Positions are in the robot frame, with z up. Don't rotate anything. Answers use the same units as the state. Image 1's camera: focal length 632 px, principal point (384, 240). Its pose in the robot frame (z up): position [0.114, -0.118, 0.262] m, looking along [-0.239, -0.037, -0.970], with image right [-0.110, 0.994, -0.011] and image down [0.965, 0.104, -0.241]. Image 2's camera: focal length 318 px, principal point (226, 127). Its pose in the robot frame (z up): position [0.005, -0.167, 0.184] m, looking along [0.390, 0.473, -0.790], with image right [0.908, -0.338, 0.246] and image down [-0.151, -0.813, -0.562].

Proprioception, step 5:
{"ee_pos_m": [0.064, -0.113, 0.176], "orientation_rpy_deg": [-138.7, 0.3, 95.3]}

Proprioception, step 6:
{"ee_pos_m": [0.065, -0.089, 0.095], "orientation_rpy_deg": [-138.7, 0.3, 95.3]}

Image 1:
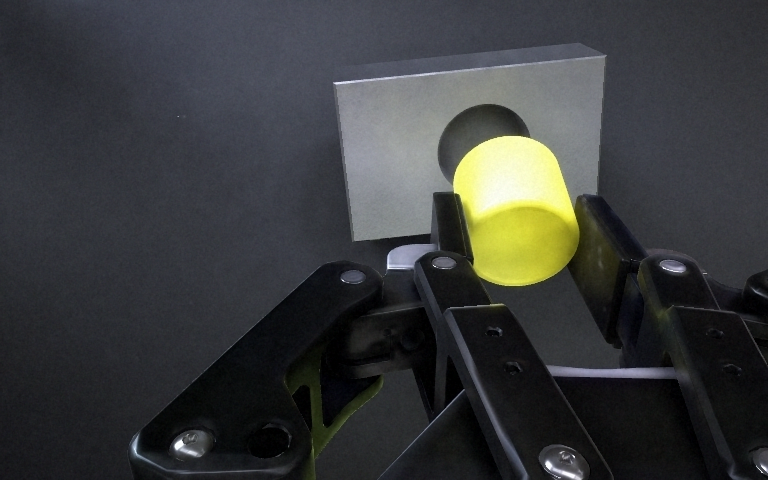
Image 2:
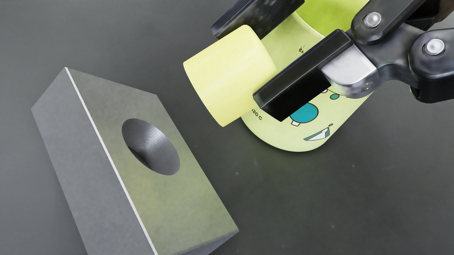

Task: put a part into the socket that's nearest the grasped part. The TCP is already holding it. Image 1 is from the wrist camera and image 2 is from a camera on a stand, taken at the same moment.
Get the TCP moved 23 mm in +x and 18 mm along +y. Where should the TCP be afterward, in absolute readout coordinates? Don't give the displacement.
[0.088, -0.071, 0.095]
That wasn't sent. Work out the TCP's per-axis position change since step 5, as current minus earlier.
[0.001, 0.024, -0.081]
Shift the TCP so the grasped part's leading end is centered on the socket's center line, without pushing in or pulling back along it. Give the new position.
[0.066, -0.088, 0.094]
